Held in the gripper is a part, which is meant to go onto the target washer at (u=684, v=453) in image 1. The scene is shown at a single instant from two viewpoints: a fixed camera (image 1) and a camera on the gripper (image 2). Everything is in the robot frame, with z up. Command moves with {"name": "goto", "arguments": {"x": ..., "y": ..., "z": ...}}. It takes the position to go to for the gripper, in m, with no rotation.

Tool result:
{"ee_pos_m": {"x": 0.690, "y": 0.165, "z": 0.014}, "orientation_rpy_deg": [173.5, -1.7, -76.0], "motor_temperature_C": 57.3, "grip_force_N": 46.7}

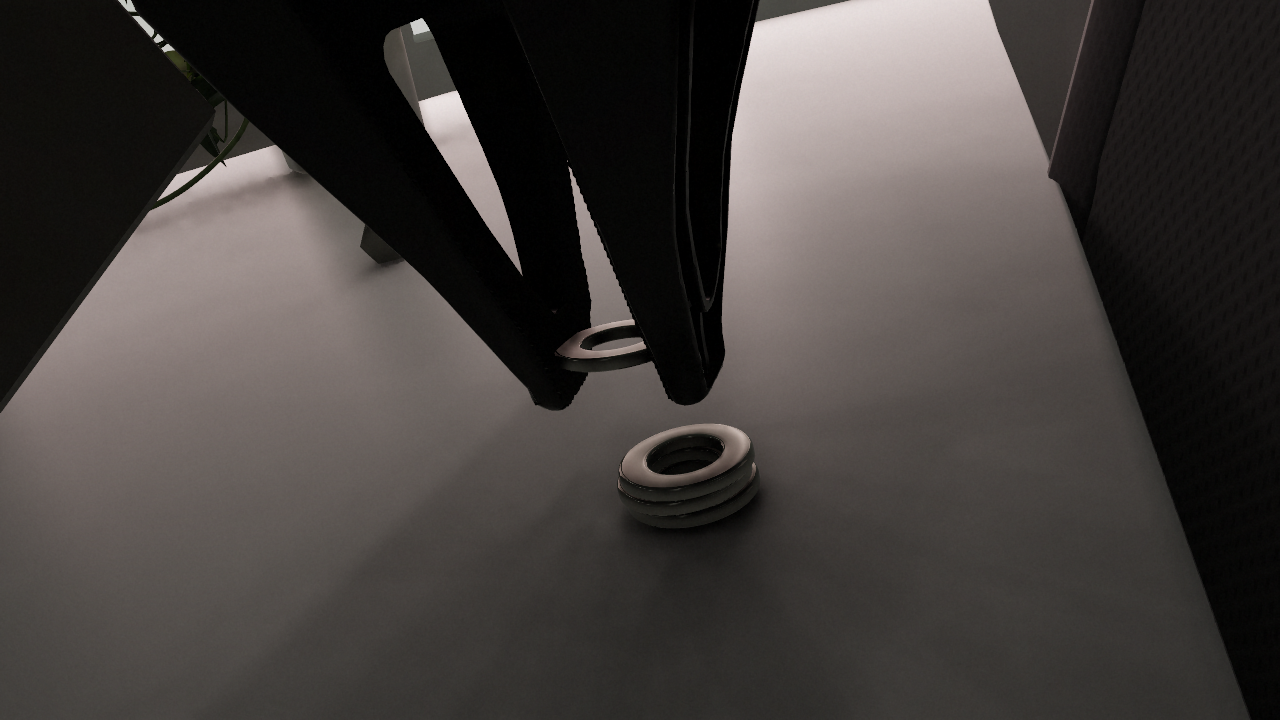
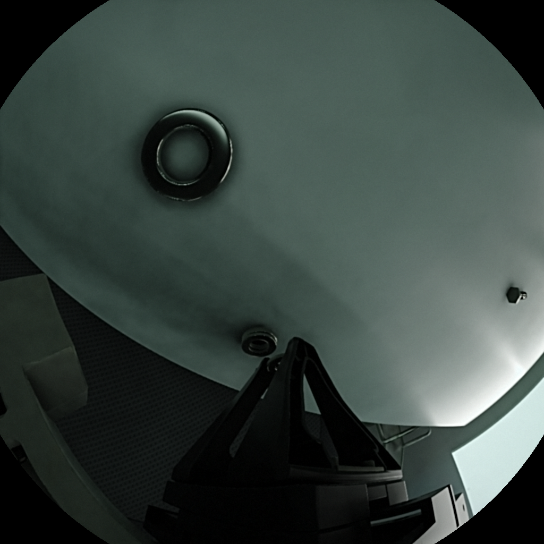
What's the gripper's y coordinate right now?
0.165
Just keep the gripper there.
{"name": "goto", "arguments": {"x": 0.690, "y": 0.165, "z": 0.014}}
